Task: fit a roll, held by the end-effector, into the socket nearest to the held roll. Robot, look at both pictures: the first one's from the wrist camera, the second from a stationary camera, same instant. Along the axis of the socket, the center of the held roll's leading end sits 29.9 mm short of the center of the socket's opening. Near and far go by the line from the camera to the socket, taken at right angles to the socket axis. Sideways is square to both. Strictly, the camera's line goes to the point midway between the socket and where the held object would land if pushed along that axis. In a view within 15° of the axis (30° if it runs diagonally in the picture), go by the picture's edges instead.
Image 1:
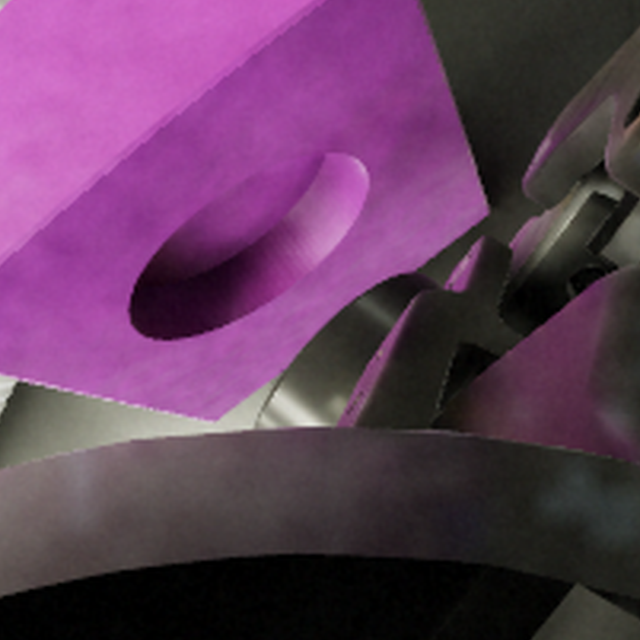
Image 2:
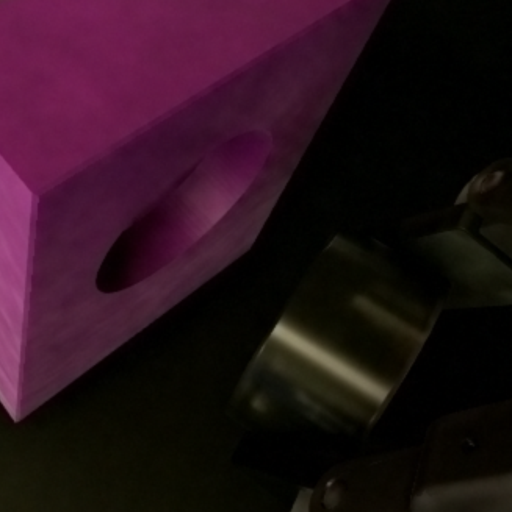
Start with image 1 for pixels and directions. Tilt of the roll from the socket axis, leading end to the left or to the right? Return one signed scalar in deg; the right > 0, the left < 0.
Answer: -13
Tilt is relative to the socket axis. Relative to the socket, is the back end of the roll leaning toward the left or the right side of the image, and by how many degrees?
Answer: Toward the right side, 13 degrees
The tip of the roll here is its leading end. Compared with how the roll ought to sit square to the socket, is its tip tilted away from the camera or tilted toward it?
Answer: Away from the camera
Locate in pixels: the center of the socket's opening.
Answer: (252, 253)
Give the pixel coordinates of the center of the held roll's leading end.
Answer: (343, 379)
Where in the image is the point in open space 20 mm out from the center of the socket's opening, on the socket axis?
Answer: (310, 336)
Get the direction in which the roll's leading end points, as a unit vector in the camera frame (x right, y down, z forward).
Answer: [-0.70, -0.59, 0.41]
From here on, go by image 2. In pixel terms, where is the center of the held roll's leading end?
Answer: (284, 316)
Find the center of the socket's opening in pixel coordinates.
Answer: (186, 214)
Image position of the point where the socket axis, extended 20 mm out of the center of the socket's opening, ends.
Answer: (249, 281)
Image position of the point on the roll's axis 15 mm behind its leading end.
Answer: (351, 360)
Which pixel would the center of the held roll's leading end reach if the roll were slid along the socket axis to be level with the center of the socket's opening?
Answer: (187, 213)
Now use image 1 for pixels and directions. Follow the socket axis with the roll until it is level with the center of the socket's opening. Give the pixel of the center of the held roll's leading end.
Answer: (254, 252)
